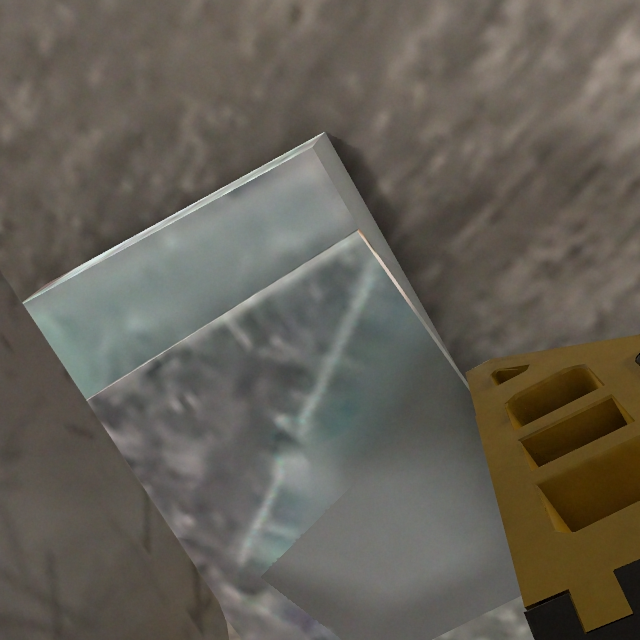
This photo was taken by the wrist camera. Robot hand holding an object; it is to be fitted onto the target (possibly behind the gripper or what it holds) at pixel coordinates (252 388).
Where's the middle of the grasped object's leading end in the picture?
[331, 487]
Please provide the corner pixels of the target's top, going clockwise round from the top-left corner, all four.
[10, 311], [309, 137], [497, 466], [212, 566]
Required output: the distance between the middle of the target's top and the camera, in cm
13.2 cm
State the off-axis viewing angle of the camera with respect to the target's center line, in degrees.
35°
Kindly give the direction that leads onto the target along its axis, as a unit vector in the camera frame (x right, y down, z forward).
[0.15, -0.43, 0.89]
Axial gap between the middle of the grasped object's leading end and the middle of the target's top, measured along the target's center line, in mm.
11 mm
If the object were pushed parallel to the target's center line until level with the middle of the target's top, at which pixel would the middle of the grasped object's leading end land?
[338, 452]
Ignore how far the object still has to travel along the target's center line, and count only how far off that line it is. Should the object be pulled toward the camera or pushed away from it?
pulled
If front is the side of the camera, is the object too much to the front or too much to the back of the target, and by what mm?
Too much to the back, 8 mm.
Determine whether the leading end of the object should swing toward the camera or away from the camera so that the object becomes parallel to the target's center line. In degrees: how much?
Toward, 8°
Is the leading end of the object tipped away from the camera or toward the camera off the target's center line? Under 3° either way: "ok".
Away
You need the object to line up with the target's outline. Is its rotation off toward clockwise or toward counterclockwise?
It's off toward counterclockwise.
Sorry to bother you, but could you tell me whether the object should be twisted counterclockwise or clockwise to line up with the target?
Clockwise
